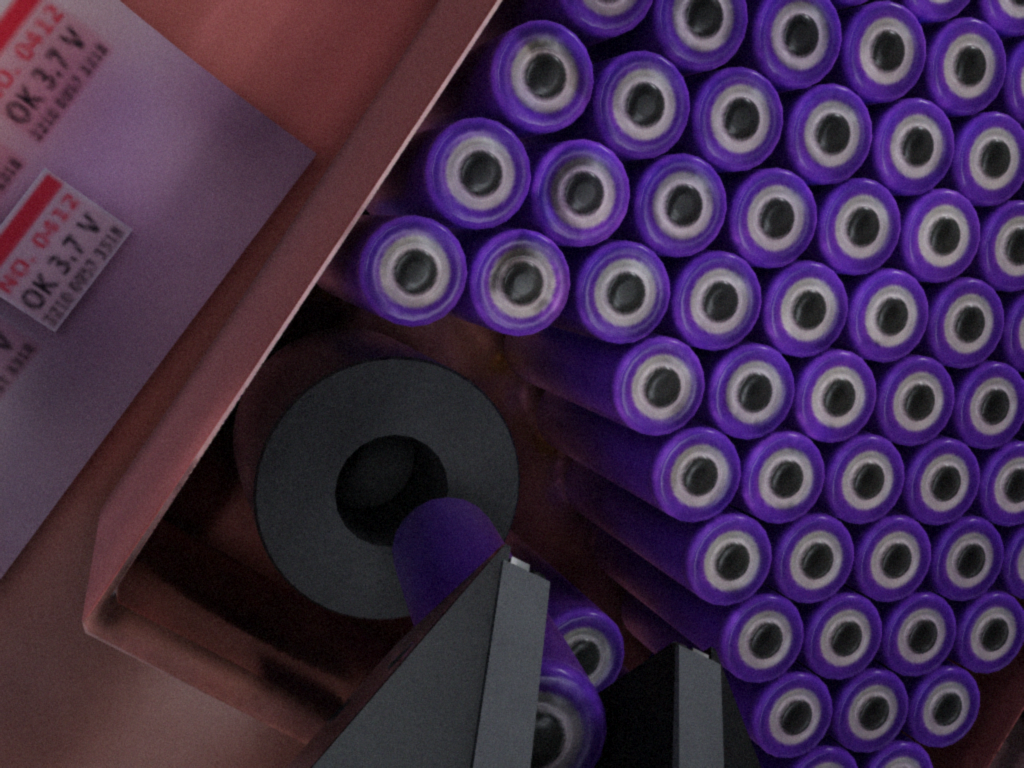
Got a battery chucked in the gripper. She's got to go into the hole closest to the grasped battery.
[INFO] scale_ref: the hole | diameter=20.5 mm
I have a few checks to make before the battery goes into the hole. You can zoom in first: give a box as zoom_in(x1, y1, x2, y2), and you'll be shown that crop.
zoom_in(240, 390, 570, 720)
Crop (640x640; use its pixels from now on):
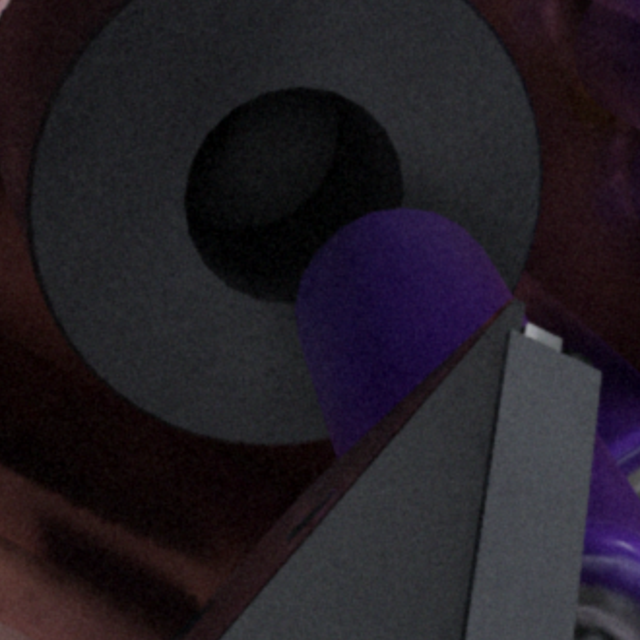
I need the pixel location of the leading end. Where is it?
[395, 302]
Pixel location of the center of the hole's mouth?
[295, 196]
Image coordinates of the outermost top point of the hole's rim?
[293, 86]
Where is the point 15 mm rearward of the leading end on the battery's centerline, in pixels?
[424, 365]
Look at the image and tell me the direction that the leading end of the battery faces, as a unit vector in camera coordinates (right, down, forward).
[-0.22, -0.20, 0.96]
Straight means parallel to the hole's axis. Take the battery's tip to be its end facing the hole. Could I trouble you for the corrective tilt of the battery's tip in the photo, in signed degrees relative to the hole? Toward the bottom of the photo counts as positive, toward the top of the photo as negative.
+2°
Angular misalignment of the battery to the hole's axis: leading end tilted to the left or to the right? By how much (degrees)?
Right, 6 degrees
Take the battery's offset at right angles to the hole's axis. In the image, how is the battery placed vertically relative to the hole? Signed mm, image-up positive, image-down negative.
-6.9 mm
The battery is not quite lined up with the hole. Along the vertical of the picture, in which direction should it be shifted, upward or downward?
Upward
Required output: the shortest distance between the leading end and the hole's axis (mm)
9.2 mm
